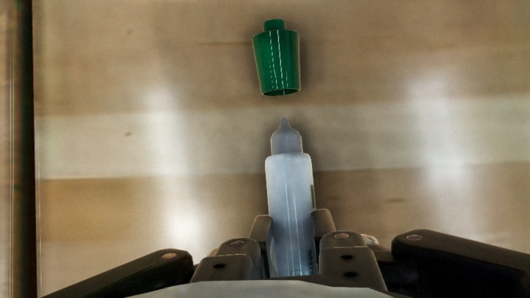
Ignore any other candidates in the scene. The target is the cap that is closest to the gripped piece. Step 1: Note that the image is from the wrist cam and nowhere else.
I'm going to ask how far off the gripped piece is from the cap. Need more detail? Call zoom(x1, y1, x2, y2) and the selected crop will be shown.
zoom(160, 50, 360, 250)
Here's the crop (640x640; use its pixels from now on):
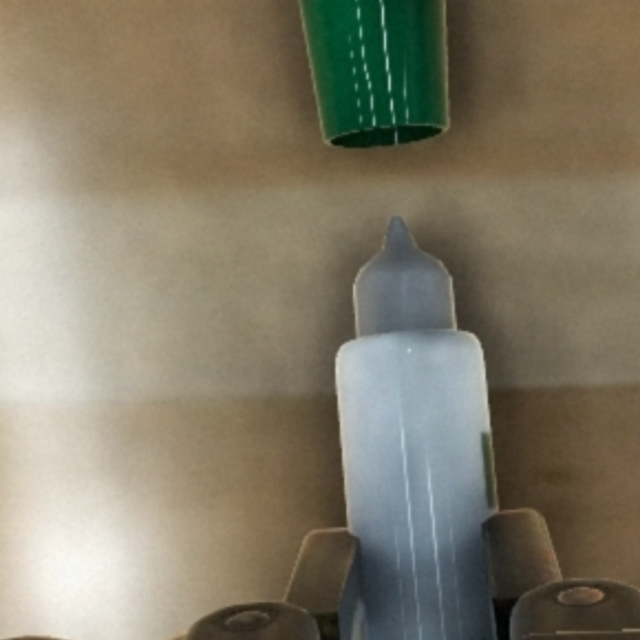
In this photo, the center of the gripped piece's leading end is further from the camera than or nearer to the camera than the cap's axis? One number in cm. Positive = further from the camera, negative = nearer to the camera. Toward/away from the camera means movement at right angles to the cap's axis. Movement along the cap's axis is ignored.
0.2
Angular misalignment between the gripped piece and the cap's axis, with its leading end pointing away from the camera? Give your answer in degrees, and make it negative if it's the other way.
7
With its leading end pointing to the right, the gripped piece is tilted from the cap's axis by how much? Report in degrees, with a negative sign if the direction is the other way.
1
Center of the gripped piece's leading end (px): (396, 217)
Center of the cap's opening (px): (386, 136)
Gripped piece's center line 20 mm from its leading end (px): (410, 381)
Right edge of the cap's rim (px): (443, 130)
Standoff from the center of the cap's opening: 1.0 cm
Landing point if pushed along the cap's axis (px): (388, 138)
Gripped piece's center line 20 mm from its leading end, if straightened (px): (413, 382)
